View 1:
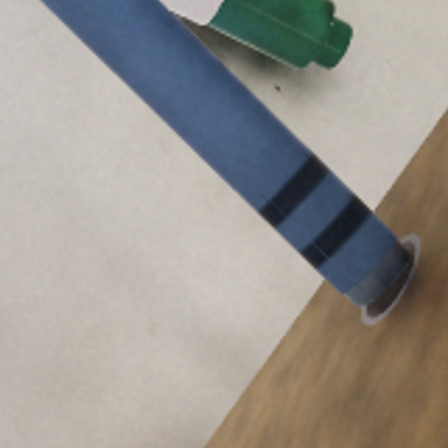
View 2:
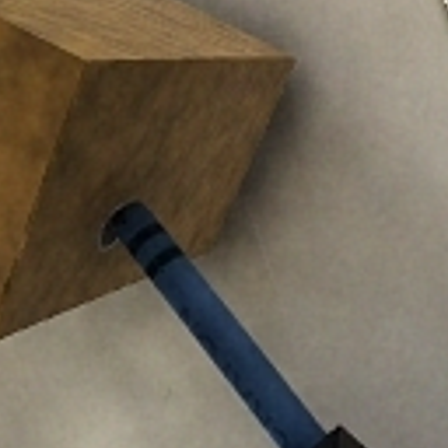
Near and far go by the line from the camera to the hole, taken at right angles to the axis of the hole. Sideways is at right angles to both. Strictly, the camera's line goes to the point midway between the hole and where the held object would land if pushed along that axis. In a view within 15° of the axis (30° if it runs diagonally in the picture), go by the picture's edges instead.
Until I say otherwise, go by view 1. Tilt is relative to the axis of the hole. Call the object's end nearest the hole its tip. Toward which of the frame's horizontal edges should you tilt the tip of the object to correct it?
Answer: Toward the top edge

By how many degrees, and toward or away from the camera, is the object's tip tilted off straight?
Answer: 11 degrees, toward the camera.

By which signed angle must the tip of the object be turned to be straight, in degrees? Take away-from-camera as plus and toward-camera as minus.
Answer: +11°

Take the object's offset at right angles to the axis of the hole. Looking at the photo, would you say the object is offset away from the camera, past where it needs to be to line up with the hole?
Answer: No
